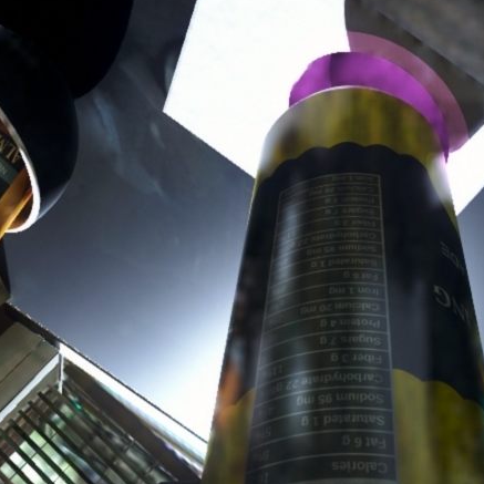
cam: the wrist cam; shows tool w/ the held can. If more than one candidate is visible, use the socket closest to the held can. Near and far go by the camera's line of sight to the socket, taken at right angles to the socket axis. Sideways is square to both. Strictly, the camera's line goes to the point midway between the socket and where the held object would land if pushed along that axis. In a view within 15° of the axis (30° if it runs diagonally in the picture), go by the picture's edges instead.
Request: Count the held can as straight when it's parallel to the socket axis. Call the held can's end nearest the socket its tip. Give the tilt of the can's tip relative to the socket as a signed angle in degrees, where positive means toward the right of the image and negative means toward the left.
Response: -21°

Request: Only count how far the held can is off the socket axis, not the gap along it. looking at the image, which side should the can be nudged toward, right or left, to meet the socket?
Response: left

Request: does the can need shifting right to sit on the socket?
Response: no

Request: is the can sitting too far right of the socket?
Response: yes

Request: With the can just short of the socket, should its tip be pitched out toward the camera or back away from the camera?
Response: Out toward the camera
